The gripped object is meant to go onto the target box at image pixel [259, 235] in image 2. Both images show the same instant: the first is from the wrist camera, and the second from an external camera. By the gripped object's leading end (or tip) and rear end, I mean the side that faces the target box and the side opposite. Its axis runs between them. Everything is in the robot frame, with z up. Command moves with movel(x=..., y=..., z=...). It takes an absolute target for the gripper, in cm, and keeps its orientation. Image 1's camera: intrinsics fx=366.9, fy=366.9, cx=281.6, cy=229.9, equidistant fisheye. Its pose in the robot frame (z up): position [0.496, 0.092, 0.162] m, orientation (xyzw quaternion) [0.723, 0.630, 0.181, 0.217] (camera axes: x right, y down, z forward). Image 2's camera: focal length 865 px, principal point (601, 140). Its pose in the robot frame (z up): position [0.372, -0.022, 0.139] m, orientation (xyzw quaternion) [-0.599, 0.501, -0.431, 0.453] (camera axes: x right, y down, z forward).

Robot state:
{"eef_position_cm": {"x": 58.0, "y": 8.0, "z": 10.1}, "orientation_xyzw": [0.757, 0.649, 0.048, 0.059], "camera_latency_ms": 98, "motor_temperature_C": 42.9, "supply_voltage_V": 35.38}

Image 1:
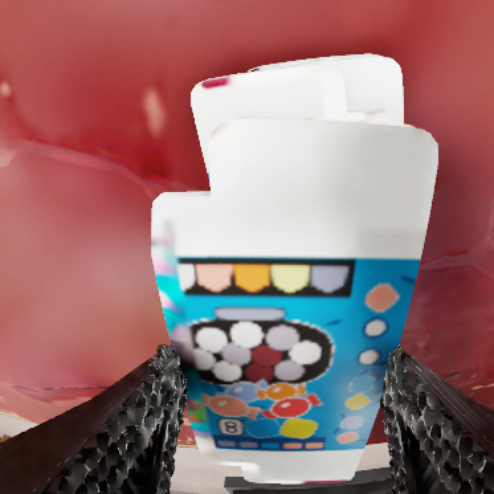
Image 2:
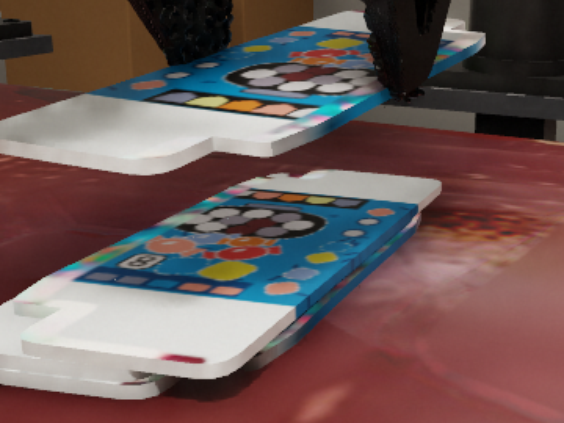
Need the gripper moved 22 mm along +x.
movel(x=60.2, y=8.0, z=10.1)
